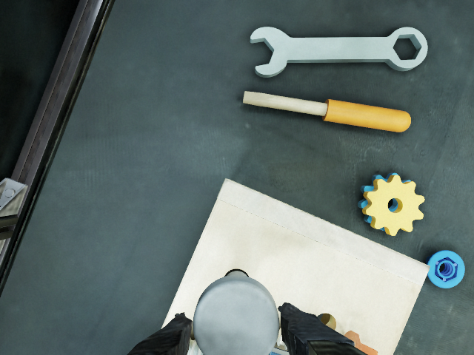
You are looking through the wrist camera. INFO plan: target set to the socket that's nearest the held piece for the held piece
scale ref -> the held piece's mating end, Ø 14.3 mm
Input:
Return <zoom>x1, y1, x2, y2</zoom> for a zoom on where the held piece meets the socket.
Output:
<zoom>180, 250, 280, 350</zoom>
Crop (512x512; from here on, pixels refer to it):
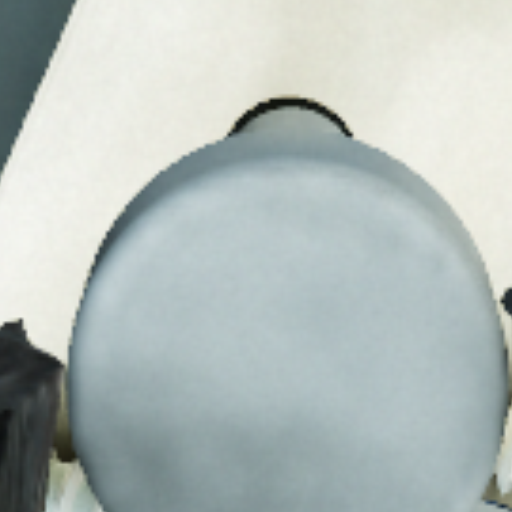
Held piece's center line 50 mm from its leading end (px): [287, 364]
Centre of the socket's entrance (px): [289, 167]
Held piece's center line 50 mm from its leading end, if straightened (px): [295, 388]
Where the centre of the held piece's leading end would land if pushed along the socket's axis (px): [290, 151]
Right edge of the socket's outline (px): [360, 165]
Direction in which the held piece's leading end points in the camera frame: [0.00, 0.04, 1.00]
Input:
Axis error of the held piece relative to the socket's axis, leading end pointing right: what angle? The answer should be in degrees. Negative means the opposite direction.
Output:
1
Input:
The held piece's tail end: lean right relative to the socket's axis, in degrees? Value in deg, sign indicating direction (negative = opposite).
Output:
-1
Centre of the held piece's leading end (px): [290, 174]
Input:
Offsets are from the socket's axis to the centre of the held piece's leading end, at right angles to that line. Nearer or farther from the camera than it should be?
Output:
nearer
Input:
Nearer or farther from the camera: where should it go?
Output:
farther
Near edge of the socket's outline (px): [288, 96]
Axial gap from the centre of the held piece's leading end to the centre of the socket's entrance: 7.7 mm
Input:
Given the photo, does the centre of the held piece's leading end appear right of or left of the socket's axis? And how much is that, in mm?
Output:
Right, 0.1 mm
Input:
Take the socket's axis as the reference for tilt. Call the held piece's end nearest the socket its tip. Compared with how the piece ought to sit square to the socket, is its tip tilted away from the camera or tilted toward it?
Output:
Away from the camera
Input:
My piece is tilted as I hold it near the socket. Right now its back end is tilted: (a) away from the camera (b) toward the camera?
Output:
b
